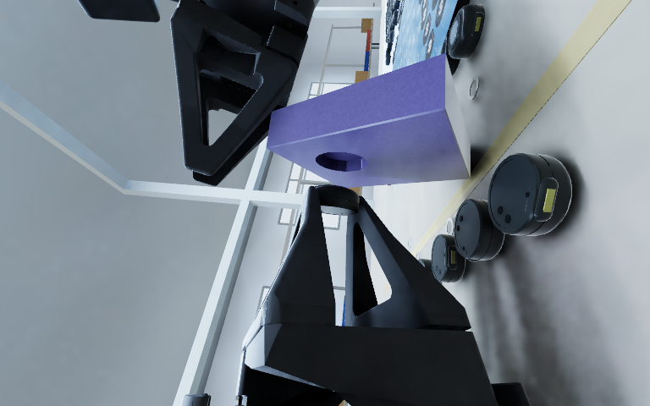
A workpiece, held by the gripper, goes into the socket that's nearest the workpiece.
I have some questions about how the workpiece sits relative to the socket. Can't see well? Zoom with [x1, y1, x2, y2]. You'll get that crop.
[280, 110, 400, 230]
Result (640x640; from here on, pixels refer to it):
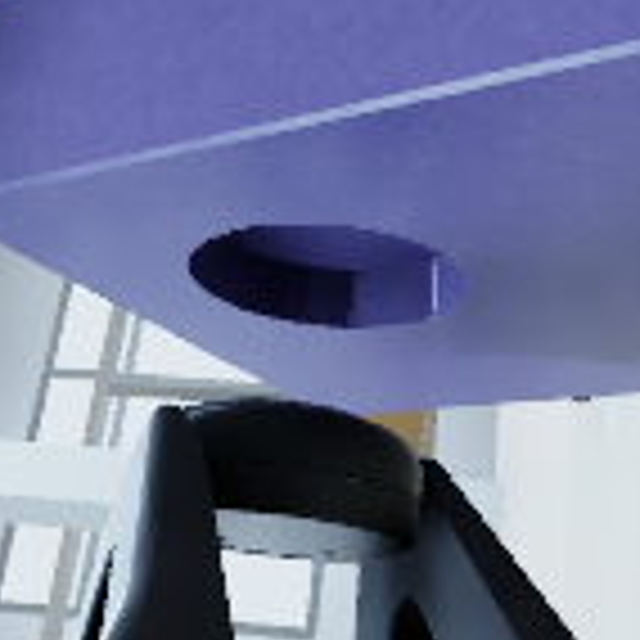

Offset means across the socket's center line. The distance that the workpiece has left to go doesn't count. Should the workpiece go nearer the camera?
No

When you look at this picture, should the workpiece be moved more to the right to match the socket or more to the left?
right

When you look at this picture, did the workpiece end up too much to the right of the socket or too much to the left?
left

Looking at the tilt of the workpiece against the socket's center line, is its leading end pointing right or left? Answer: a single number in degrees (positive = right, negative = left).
+1

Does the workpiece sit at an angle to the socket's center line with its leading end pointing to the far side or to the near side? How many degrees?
1° to the near side

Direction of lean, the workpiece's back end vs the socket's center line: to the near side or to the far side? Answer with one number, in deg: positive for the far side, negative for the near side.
+1
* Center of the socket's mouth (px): (327,281)
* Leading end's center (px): (286,421)
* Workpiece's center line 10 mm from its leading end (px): (276,513)
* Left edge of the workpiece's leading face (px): (166,408)
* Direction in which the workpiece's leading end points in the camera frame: [0.12, -0.98, 0.18]
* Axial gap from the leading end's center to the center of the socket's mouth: 17.2 mm
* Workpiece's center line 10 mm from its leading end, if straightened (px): (277,513)
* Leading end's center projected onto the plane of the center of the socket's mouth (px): (302,268)
